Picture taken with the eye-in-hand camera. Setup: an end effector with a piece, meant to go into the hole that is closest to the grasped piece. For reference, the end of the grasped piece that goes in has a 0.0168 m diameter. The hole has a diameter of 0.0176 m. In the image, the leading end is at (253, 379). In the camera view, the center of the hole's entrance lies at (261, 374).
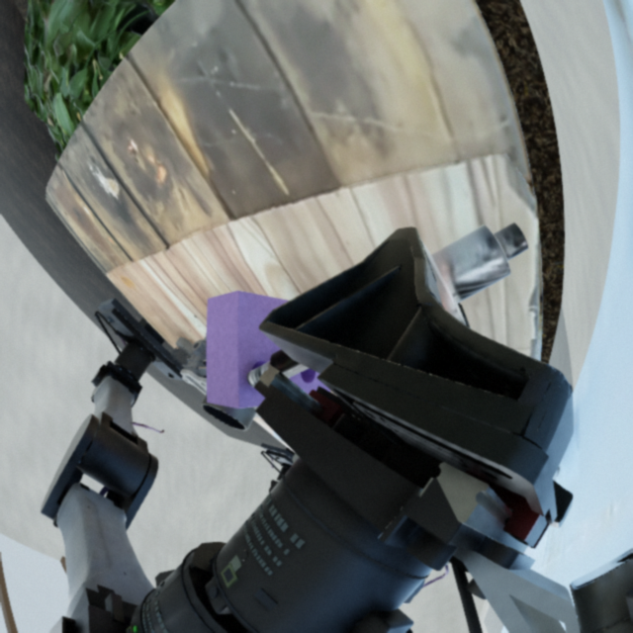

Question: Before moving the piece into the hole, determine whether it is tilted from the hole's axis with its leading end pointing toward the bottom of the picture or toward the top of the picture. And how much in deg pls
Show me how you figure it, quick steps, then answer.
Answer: Leading end at (253, 379)
50 mm back along its center line: (315, 347)
If it were straight, that would be at (315, 382)
The difference has a component of 35.5 px toward the top of the picture
At about 1.87 px/mm, that's 35.5 / 1.87 = 19.0 mm
Its back end leans asin(19.0 / 50) = 22° that way, so its leading end points toward the bottom of the picture
Answer: down, 22 degrees
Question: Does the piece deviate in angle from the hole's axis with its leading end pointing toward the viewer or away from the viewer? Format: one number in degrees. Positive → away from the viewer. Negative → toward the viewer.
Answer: -5
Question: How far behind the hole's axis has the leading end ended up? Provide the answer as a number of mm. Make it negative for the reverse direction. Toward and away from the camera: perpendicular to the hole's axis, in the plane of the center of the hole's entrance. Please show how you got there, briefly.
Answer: Leading end at (253, 379), hole at (261, 374)
Gap along the axis ≈ 2.8 mm
Pushed straight in, it lands at (250, 379)
Its miss has a component of 11.3 px toward the viewer
Scale that way ≈ 1.17 px/mm
Offset = 11.3 / 1.17 = 9.7 mm
Answer: -9.7
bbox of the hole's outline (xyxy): [251, 360, 271, 387]
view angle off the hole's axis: 42 degrees
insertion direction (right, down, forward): [-0.78, 0.10, 0.61]
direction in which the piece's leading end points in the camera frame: [-0.78, 0.45, 0.43]
